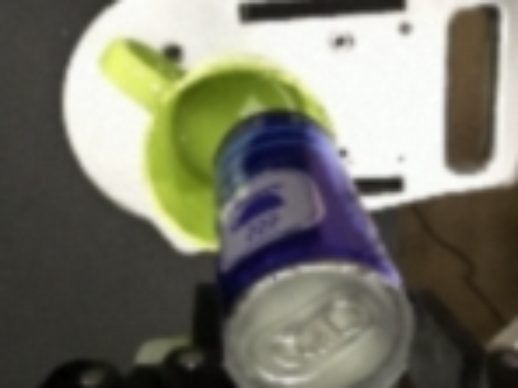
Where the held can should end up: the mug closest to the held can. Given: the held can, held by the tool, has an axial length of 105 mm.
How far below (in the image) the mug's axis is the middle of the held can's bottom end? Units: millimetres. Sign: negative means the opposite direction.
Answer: -1.3
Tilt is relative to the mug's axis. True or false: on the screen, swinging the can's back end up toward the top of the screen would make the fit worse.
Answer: False
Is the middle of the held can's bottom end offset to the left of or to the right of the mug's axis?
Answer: Right
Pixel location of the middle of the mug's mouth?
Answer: (239, 163)
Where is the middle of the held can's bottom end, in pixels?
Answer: (275, 168)
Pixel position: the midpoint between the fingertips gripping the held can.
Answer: (309, 313)
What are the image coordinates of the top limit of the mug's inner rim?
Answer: (240, 69)
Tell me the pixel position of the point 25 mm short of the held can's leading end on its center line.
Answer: (282, 197)
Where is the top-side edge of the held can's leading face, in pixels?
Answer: (278, 108)
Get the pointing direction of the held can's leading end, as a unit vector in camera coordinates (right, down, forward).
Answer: [-0.03, -0.47, 0.88]
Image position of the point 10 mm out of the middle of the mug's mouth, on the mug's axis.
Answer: (239, 169)
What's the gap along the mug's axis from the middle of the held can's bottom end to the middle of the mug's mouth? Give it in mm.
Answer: Can't tell exactly when looking along the axis: probably 0 to 20 mm. A look from the side would settle it.
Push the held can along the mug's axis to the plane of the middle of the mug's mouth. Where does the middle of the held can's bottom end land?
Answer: (274, 161)
